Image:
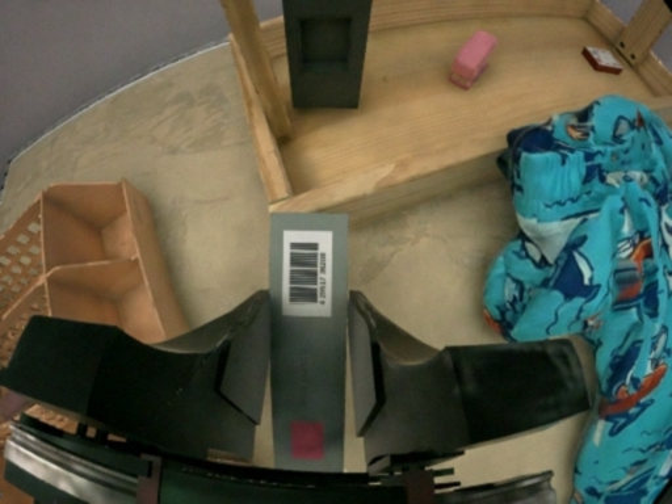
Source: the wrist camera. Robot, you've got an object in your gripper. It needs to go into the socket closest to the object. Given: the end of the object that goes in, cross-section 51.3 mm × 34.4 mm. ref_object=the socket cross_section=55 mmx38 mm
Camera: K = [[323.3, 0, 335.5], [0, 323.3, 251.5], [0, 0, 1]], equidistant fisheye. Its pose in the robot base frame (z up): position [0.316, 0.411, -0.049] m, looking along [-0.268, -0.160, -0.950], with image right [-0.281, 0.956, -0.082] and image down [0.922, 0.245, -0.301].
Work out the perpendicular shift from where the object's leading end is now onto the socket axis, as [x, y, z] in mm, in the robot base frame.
[-1.5, 5.0, 0.9]

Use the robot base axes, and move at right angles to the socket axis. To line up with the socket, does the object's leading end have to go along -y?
No

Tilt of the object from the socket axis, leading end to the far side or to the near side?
Near side

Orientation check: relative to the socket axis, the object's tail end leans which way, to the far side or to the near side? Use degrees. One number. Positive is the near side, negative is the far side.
-14

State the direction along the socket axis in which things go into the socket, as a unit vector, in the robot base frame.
[-0.96, -0.29, 0.00]

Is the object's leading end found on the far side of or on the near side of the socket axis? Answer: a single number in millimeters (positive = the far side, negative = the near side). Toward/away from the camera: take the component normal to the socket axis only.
1.7

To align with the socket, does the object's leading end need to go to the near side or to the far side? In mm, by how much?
Near side, 1.7 mm

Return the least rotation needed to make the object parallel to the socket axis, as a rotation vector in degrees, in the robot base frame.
[4, -13, 3]

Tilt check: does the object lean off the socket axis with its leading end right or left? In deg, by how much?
Right, 1 deg

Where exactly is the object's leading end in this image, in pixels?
(311, 221)

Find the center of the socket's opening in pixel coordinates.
(324, 46)

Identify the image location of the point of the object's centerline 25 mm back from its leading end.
(310, 270)

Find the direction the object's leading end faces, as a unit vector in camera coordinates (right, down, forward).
[0.02, -1.00, 0.07]

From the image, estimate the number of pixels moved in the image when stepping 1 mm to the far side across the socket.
1.0

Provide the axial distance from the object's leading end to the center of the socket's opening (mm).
143.6 mm

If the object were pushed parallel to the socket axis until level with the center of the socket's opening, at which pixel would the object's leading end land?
(318, 48)

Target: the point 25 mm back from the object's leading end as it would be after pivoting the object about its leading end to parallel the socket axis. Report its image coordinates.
(310, 269)
